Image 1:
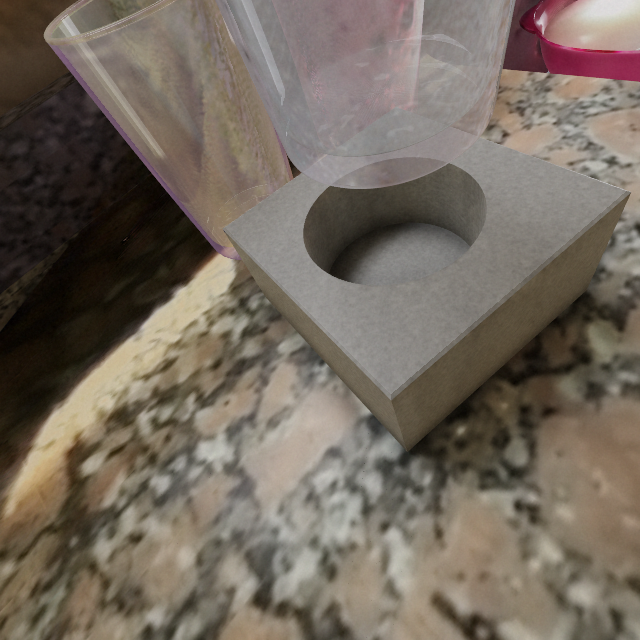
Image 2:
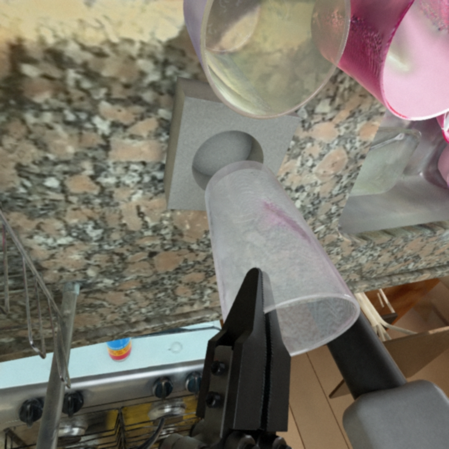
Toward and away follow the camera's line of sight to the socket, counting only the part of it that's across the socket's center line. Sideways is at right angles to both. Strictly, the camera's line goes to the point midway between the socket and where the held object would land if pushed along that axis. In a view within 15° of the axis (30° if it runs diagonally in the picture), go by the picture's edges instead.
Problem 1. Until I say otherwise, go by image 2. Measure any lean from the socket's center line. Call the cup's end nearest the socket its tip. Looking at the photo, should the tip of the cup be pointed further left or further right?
It should be pointed further left.

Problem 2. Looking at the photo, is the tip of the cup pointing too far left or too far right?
It's pointing too far right.

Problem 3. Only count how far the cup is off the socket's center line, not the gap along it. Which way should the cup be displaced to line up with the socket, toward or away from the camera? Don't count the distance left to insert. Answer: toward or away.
toward

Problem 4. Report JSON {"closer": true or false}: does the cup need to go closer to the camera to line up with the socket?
{"closer": true}

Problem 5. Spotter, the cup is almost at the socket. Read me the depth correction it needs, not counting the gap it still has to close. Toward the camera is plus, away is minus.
+3 mm
